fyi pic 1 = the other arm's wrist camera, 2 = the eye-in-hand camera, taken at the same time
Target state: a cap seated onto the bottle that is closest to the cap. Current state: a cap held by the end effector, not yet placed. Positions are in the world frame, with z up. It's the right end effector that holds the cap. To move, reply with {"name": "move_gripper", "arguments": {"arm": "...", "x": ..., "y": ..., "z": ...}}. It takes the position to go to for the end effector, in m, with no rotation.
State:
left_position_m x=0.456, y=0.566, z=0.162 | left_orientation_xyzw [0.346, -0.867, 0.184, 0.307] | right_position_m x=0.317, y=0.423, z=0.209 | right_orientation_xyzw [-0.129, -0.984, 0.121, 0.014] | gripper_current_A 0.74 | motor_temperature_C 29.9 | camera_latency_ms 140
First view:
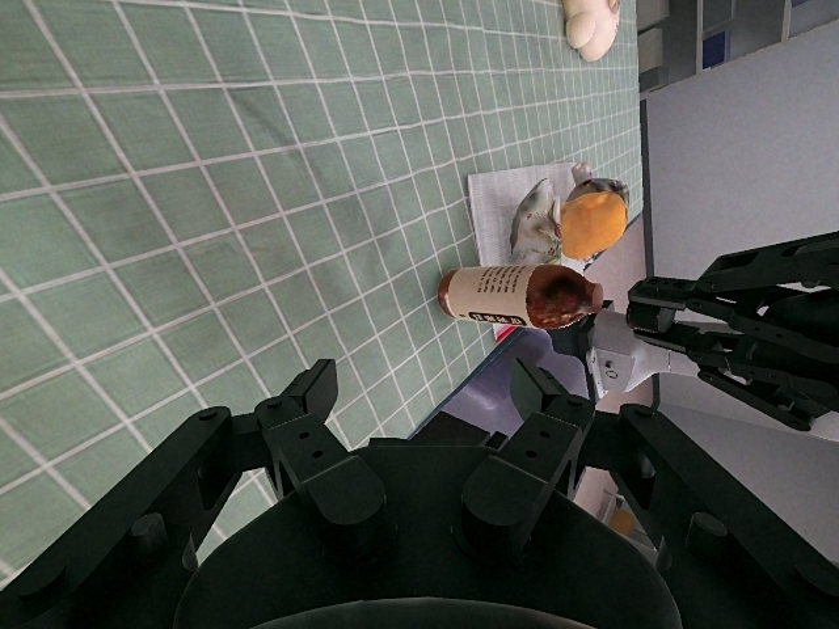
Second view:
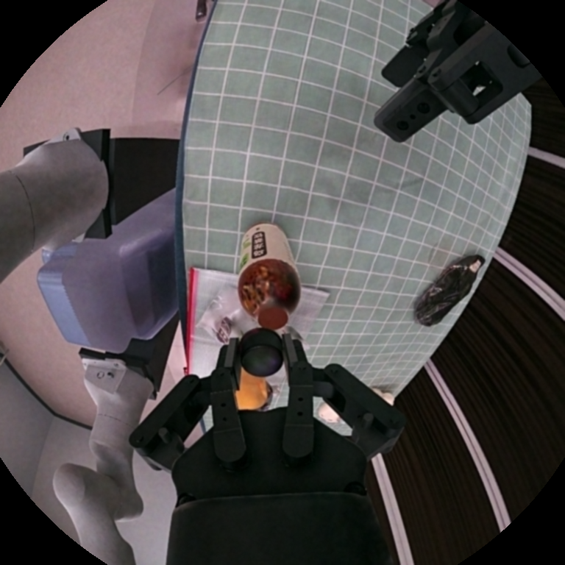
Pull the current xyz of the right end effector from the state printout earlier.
x=0.317, y=0.423, z=0.209
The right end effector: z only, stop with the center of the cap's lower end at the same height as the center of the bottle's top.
{"name": "move_gripper", "arguments": {"arm": "right", "x": 0.317, "y": 0.423, "z": 0.182}}
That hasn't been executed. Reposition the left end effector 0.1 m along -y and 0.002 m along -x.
{"name": "move_gripper", "arguments": {"arm": "left", "x": 0.454, "y": 0.466, "z": 0.162}}
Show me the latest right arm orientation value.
[-0.129, -0.984, 0.121, 0.014]
